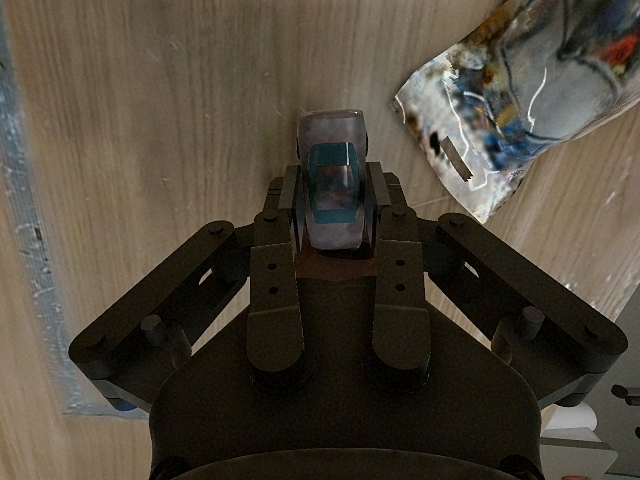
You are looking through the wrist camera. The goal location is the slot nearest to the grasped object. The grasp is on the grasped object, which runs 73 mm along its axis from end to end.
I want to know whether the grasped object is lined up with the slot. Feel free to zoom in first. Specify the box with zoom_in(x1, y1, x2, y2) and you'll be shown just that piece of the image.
zoom_in(230, 100, 450, 320)
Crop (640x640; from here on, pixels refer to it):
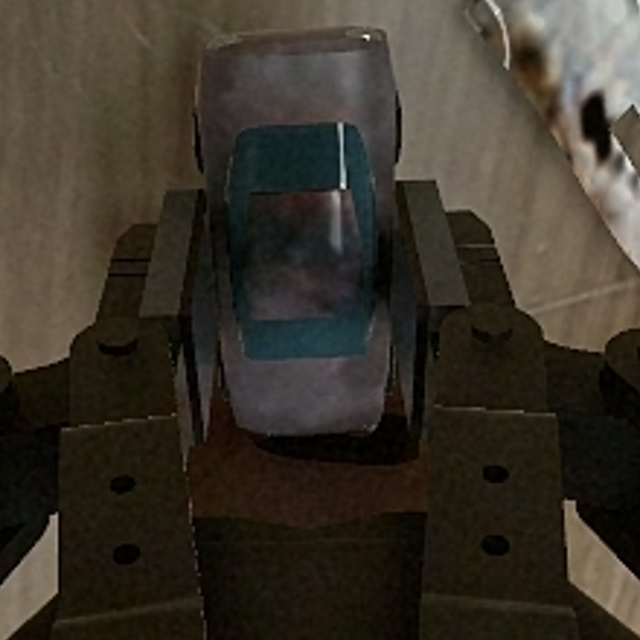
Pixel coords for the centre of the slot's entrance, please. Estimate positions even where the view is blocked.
(336, 435)
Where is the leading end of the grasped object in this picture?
(309, 431)
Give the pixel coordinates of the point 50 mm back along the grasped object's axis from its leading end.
(299, 179)
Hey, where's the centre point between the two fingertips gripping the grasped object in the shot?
(301, 259)
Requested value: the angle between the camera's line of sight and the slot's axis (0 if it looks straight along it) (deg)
48 deg
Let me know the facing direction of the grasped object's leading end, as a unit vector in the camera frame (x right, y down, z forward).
[0.06, 0.76, 0.64]
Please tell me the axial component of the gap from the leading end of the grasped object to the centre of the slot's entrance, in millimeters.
2 mm
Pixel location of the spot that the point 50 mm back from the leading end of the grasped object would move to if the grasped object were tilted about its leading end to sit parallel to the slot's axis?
(352, 185)
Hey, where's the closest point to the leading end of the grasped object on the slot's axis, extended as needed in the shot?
(337, 428)
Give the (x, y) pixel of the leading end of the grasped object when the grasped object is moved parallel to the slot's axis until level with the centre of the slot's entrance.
(307, 438)
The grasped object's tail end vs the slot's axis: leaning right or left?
Left
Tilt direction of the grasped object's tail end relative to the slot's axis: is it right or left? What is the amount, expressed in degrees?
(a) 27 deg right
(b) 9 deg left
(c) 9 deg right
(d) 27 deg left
b
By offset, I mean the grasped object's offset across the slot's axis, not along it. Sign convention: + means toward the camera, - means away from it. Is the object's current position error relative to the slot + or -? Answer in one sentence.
The error is +.
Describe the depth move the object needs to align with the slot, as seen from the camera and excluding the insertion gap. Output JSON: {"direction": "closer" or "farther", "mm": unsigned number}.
{"direction": "farther", "mm": 2}
